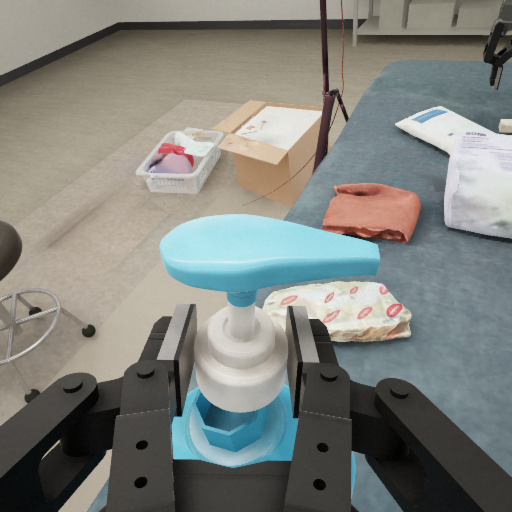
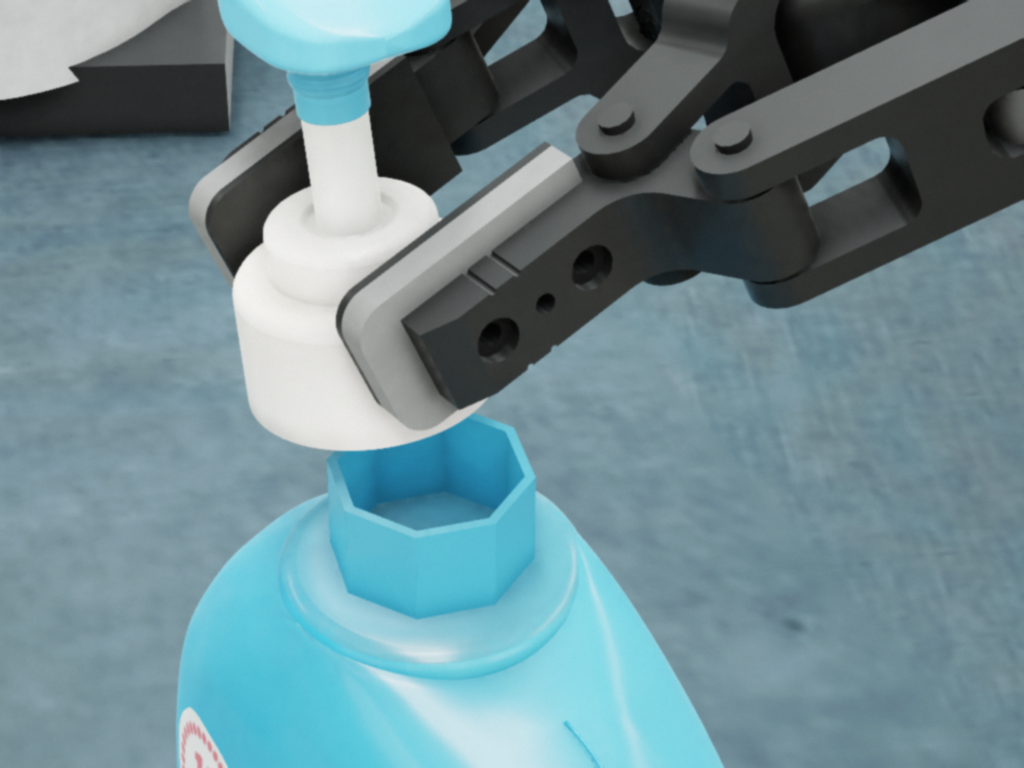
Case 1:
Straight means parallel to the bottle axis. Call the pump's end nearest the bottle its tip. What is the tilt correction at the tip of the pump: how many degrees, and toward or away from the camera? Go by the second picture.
7° away from the camera
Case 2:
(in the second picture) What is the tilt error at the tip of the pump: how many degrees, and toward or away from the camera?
7° toward the camera
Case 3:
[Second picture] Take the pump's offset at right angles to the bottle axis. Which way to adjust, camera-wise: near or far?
Near.
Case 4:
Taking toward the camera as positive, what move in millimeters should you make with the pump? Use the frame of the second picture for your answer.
3.8 mm
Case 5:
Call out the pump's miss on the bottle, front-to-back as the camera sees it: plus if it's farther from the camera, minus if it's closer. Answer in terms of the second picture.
+3.8 mm
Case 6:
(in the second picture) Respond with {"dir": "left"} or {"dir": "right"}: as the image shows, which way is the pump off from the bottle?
{"dir": "left"}
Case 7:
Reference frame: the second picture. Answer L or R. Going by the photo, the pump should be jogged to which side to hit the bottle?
R
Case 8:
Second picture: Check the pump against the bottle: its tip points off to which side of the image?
Right
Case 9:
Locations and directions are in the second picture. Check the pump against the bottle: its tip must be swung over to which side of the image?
Left
